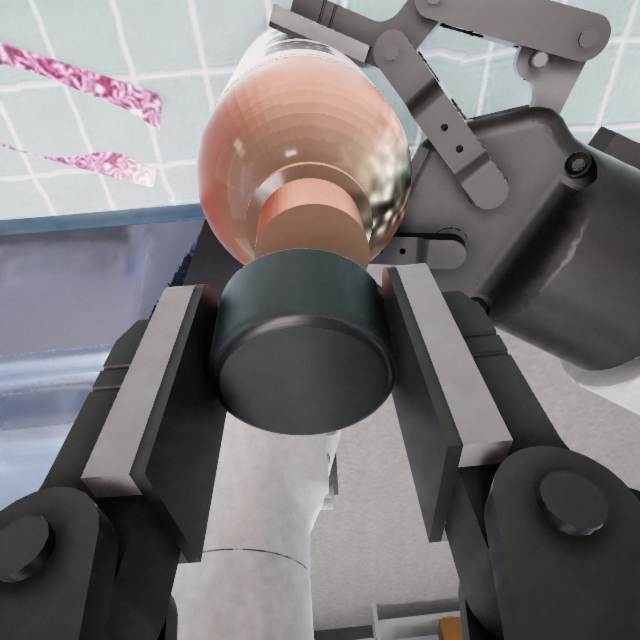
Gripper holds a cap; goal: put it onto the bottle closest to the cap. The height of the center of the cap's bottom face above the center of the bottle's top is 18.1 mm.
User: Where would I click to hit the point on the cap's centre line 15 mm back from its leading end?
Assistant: [303, 380]
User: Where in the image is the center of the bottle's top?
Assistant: [312, 258]
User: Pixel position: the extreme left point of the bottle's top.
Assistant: [254, 262]
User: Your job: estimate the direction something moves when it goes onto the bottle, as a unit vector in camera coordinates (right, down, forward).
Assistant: [-0.06, -0.63, 0.78]
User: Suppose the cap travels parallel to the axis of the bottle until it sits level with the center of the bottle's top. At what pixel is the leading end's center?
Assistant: [300, 266]
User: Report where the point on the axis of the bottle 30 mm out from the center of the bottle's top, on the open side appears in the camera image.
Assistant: [322, 353]
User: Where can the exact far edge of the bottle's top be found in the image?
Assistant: [315, 304]
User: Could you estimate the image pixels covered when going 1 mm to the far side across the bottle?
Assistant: 4.0
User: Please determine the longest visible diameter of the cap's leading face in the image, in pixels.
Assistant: 166 px
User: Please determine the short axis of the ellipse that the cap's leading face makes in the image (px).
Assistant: 124 px
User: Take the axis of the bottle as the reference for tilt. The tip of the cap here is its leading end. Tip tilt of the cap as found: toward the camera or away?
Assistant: As found, the tip is tilted 3° toward the camera.
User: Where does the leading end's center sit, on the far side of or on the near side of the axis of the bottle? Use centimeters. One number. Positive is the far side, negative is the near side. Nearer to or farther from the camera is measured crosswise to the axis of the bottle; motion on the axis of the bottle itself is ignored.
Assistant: +0.2
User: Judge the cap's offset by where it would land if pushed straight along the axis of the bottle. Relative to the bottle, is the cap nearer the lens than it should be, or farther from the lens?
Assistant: Farther
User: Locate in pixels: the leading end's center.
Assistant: [302, 317]
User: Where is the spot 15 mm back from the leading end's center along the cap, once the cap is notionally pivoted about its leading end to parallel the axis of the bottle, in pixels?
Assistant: [305, 376]
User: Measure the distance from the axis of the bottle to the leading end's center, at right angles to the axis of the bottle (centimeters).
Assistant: 0.3 cm
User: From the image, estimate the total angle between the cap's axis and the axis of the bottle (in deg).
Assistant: 4 degrees
